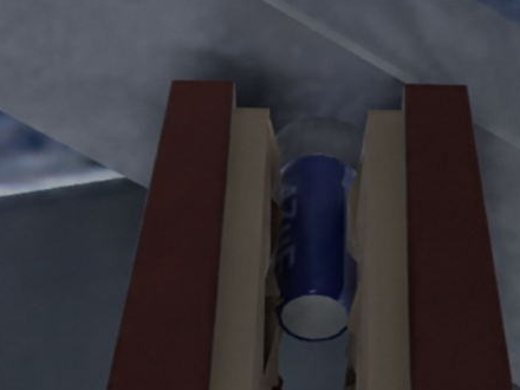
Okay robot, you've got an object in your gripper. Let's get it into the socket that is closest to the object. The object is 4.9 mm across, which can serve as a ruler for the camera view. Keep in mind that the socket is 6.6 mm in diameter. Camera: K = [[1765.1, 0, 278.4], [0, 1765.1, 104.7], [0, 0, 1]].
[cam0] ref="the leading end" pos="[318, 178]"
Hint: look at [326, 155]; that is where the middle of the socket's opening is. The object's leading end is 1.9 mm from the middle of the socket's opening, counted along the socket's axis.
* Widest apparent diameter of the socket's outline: 109 px
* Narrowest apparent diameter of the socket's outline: 72 px
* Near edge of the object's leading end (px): [323, 148]
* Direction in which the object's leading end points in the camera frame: [0.04, -0.67, 0.74]
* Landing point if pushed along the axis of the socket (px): [322, 155]
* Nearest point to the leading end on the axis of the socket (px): [322, 178]
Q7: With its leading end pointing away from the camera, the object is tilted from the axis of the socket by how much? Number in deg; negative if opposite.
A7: +5
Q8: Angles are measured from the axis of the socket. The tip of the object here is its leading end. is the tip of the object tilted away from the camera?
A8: yes
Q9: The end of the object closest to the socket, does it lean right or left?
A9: It leans left.
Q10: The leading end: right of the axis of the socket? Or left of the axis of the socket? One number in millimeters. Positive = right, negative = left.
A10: 0
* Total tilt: 8 degrees
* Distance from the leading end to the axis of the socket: 0 mm
